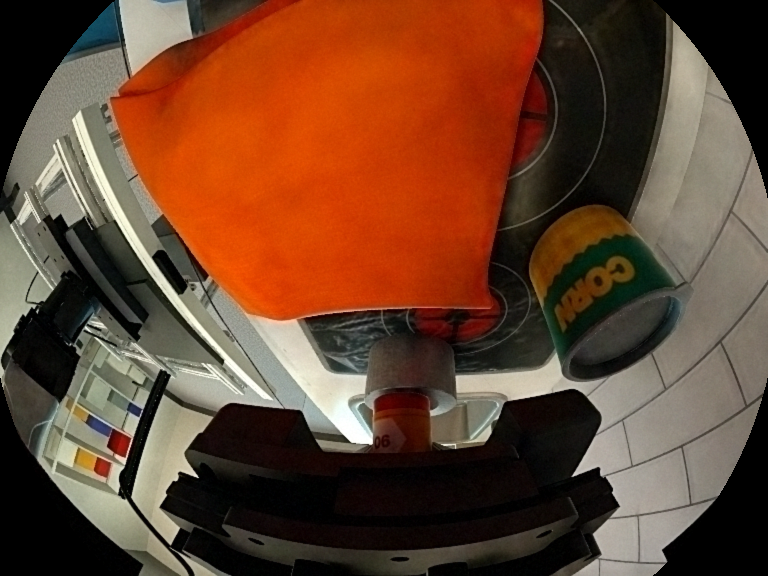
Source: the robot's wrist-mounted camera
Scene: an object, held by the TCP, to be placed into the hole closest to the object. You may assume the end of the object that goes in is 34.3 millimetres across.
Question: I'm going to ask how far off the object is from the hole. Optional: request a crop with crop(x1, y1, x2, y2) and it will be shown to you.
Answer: crop(330, 320, 480, 470)
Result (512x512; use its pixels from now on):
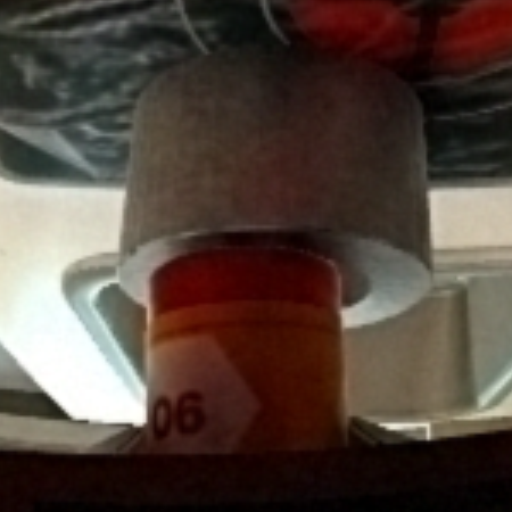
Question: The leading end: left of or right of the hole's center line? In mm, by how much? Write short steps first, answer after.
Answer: Leading end at [243, 273], hole at [274, 289]
Gap along the axis ≈ 1.5 mm
Pushed straight in, it lands at [243, 266]
Its miss has a component of 31.5 px left
Scale that way ≈ 5.43 px/mm
Offset = 31.5 / 5.43 = 5.8 mm
Answer: 5.8 mm left
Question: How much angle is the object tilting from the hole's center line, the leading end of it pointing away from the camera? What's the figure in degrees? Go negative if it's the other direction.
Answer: -1
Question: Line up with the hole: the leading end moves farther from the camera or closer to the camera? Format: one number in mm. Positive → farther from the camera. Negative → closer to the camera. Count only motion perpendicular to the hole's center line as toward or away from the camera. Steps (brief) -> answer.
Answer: Leading end at [243, 273], hole at [274, 289]
Gap along the axis ≈ 1.5 mm
Pushed straight in, it lands at [243, 266]
Its miss has a component of 22.6 px closer to the camera
Scale that way ≈ 1.82 px/mm
Offset = 22.6 / 1.82 = 12.4 mm
Answer: +12.4
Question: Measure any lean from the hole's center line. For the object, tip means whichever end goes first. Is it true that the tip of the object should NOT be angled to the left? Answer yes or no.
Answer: yes
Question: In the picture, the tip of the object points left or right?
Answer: left
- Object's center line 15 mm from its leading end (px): [245, 353]
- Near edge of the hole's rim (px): [277, 254]
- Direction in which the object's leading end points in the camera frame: [0.00, -0.73, 0.68]
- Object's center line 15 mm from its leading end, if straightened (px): [239, 353]
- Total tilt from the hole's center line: 4 deg
